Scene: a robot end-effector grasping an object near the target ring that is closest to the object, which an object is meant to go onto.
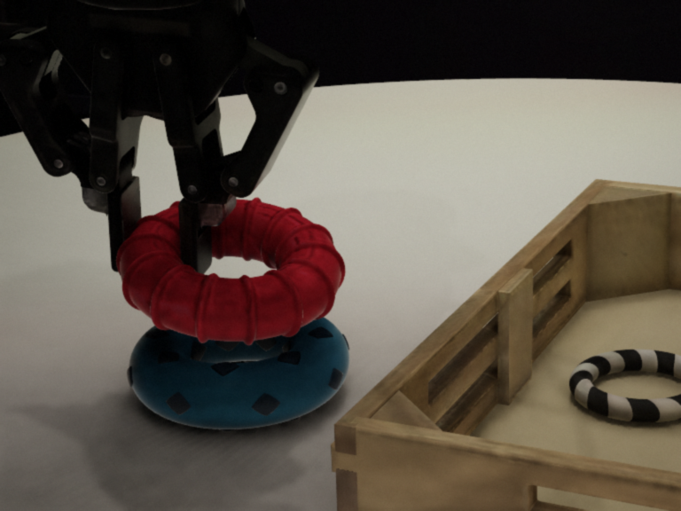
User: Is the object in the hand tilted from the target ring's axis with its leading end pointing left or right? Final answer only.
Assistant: Left

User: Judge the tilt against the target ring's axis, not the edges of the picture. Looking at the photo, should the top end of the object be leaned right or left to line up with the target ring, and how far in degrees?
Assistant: Left, 6°

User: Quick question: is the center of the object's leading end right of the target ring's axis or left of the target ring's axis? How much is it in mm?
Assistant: 2.3 mm left

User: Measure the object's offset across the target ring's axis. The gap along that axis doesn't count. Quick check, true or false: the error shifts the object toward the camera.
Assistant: True

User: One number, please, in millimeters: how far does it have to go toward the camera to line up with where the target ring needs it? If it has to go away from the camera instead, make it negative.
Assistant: -2.6 mm

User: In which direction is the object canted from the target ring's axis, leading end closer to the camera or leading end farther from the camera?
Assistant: Farther

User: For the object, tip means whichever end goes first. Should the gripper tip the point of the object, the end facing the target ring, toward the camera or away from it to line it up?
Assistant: Toward the camera

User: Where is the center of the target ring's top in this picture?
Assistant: x=237, y=331

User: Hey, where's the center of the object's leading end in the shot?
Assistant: x=229, y=295

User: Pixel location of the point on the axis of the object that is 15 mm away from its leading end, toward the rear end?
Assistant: x=231, y=265

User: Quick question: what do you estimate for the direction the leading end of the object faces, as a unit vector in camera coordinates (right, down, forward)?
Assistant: [-0.07, 0.86, 0.50]

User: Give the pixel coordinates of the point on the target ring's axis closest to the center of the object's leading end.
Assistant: x=235, y=293

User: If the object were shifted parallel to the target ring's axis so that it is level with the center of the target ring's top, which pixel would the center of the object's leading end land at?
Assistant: x=232, y=334

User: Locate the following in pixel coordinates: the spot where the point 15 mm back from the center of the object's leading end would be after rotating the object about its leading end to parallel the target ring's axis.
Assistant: x=227, y=263
